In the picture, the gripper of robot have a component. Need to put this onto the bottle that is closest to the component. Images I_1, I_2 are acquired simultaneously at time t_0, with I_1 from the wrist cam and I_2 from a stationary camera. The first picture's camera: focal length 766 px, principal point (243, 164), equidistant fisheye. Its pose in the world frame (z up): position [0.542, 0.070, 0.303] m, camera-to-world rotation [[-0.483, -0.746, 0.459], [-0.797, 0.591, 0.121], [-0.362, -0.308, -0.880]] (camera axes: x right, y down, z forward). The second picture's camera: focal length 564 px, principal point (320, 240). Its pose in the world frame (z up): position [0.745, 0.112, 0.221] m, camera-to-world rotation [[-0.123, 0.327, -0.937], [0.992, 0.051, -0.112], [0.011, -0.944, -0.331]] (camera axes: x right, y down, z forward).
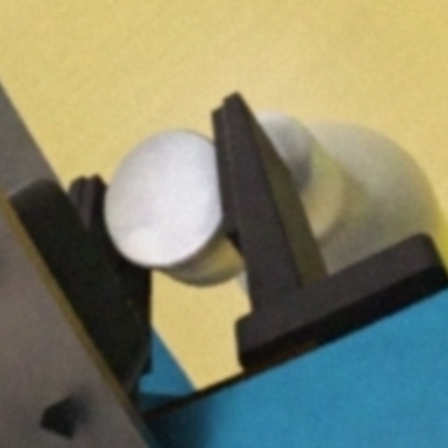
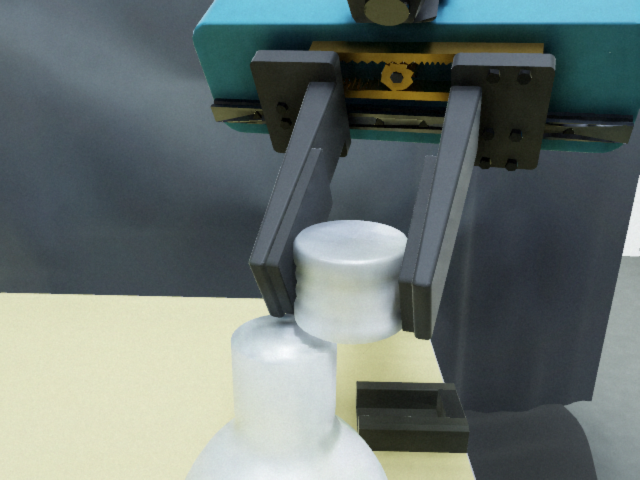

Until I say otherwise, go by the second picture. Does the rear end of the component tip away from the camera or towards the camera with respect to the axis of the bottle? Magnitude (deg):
1.5 deg towards

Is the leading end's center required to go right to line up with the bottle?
no

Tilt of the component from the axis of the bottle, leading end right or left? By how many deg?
0.5 deg right

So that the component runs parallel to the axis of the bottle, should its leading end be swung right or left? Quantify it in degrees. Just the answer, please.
0.5 deg left

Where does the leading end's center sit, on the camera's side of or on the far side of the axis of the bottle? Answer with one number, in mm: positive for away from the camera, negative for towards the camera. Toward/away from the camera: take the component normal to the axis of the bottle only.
4.0

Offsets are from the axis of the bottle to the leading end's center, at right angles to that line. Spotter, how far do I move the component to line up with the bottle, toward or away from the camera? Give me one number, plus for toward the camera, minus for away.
+4.0 mm
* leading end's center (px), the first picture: (210, 225)
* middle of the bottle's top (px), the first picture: (261, 166)
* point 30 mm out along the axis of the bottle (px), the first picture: (207, 118)
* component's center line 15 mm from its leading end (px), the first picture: (180, 205)
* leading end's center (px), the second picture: (350, 318)
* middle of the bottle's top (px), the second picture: (284, 337)
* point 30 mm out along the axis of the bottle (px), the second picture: (283, 225)
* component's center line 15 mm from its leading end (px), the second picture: (351, 265)
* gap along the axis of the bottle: 3.6 mm
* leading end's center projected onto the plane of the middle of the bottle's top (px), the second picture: (349, 330)
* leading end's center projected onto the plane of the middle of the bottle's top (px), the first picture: (216, 228)

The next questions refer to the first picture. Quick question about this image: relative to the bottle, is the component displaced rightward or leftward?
It's displaced leftward.

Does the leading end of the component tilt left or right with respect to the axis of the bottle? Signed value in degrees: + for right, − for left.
0.6
